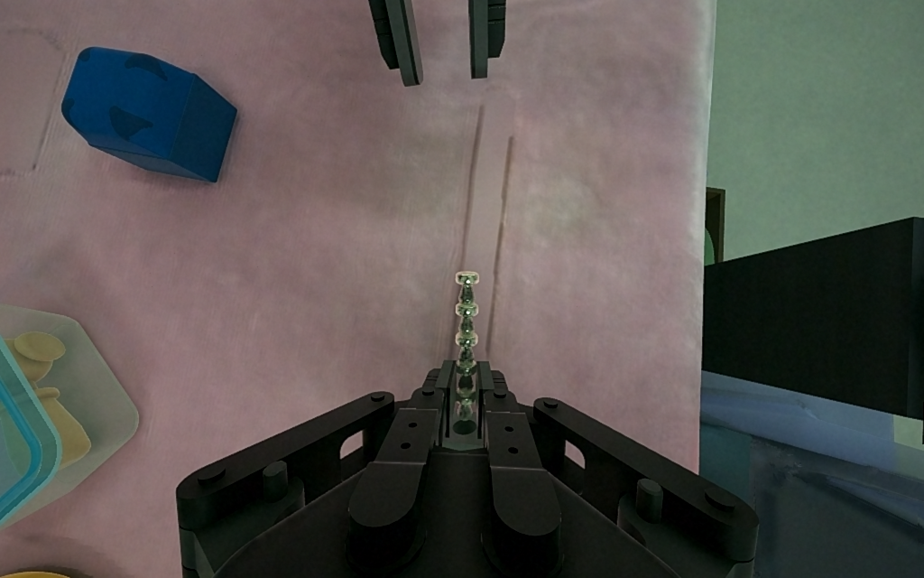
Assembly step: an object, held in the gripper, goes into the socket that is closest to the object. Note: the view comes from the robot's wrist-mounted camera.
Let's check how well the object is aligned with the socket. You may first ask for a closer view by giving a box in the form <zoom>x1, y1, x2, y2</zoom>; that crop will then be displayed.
<zoom>410, 320, 550, 460</zoom>
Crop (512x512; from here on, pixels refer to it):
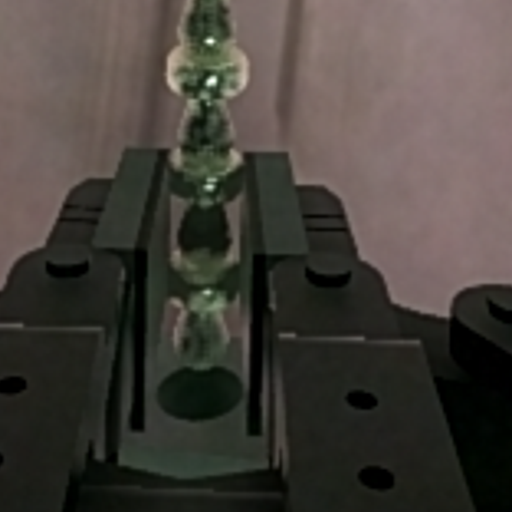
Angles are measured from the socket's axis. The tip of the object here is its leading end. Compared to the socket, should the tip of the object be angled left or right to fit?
Right.
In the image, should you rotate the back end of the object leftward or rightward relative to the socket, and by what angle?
Leftward, 4.8°
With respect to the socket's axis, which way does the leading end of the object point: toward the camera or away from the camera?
away
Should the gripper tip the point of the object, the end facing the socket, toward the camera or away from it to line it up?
Toward the camera
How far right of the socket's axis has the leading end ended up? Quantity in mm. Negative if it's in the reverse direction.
+0.5
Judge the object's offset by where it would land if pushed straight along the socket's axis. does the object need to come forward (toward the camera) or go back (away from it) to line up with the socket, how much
forward, 5.0 mm
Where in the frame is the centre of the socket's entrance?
(199, 391)
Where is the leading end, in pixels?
(200, 357)
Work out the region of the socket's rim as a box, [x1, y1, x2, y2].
[155, 364, 244, 421]
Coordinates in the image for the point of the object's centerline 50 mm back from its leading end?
(205, 45)
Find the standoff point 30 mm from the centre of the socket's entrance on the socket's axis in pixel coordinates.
(184, 199)
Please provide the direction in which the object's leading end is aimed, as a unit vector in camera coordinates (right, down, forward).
[-0.01, 0.98, 0.21]
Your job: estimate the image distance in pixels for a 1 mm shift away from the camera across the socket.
4.3
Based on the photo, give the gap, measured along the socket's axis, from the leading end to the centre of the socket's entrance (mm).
2.2 mm
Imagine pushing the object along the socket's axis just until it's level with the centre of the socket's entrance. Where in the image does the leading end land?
(201, 370)
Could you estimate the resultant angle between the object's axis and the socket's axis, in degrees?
6.2°
